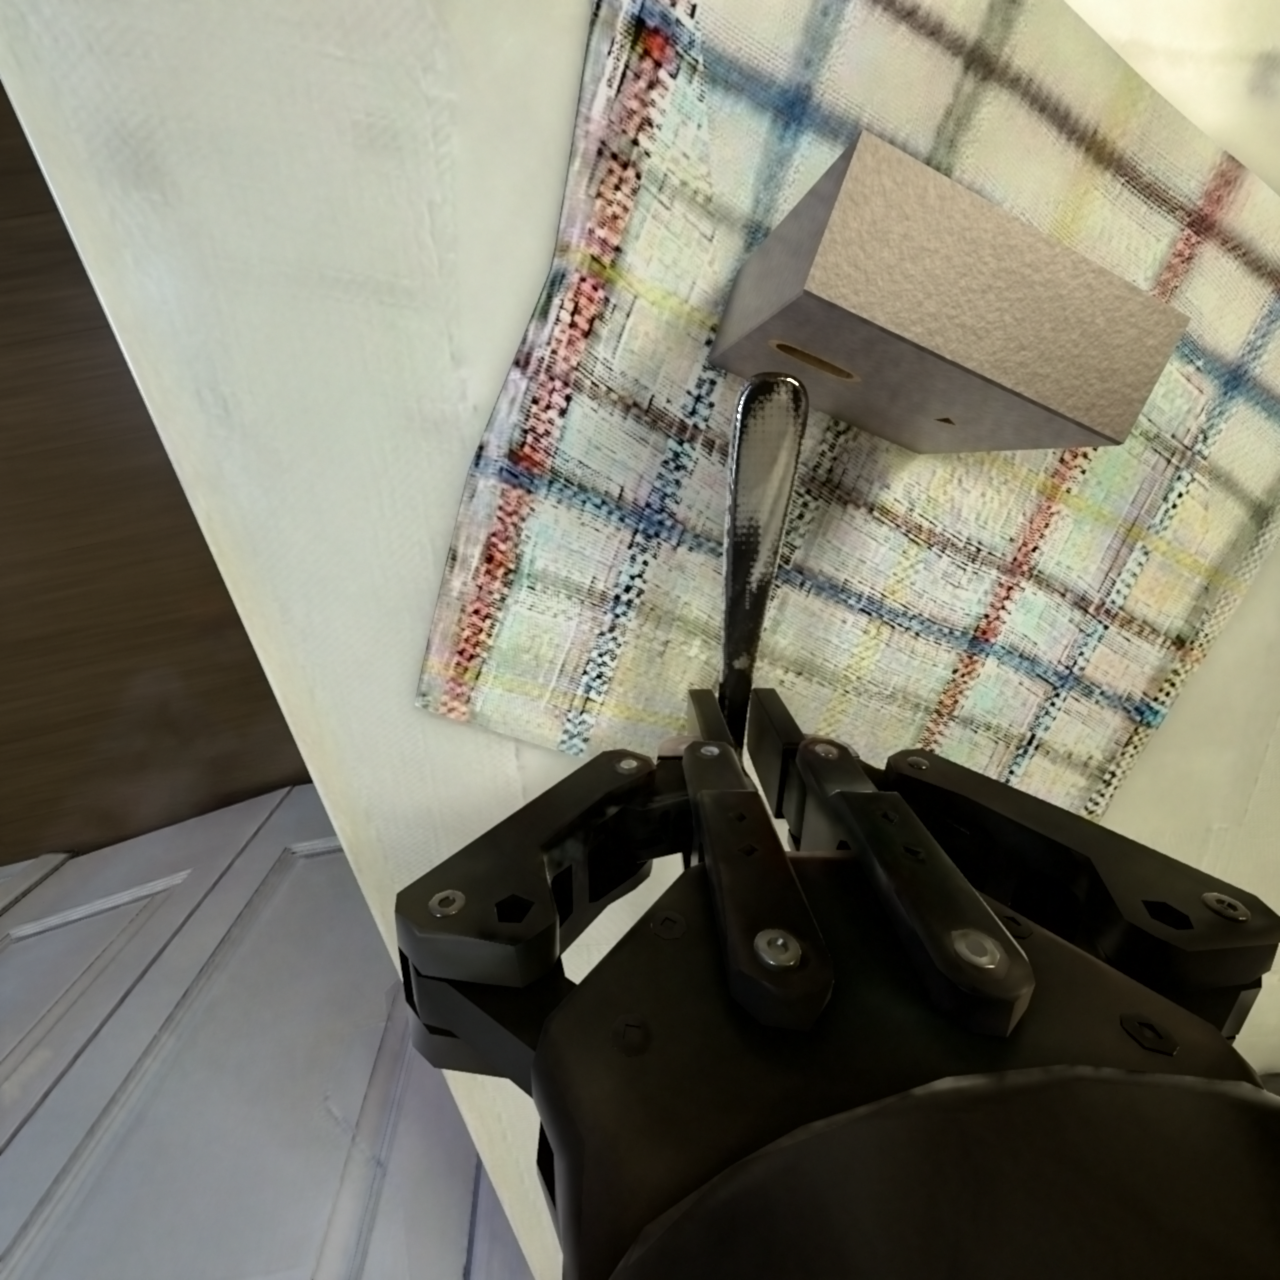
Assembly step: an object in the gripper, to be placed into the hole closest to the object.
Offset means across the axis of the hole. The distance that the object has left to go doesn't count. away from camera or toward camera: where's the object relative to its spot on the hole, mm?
away from camera, 2.2 mm
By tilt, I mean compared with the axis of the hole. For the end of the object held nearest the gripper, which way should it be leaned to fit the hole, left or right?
left
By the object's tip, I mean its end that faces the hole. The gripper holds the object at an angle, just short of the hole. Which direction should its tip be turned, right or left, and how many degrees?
Right, 14 degrees
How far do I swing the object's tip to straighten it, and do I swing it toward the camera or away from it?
10°, away from the camera
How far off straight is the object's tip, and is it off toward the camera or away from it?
10°, toward the camera
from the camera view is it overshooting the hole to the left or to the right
to the left
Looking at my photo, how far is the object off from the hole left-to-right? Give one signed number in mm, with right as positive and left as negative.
-7.6 mm
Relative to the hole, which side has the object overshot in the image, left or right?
Left
